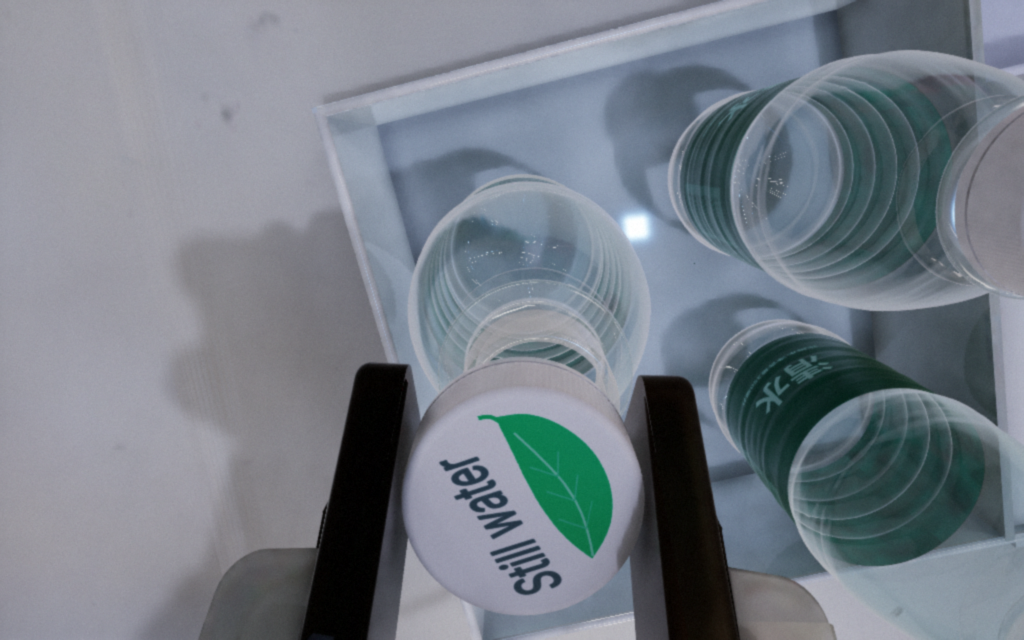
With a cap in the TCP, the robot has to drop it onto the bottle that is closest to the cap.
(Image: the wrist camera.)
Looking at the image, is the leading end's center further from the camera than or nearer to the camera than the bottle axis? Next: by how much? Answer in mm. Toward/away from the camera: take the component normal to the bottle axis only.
6.5 mm further

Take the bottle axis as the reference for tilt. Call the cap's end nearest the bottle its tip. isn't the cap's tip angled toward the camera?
no
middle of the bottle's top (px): (538, 409)
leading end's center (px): (521, 462)
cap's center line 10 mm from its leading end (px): (522, 489)
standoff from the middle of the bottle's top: 4.5 mm
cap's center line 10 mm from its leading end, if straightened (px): (522, 495)
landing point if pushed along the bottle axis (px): (521, 449)
